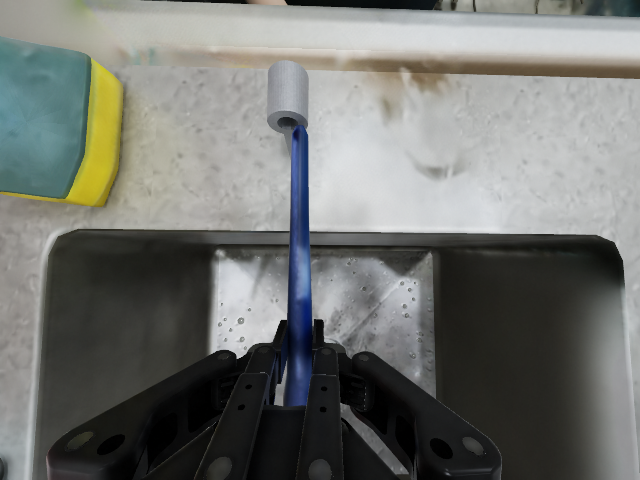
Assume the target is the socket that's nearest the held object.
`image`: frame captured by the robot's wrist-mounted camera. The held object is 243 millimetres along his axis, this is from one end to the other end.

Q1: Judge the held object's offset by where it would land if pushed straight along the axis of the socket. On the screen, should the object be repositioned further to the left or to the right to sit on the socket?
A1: It should be repositioned further to the left.
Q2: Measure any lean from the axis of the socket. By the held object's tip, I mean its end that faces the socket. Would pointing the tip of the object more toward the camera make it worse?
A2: Yes
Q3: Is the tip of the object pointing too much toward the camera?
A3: Yes
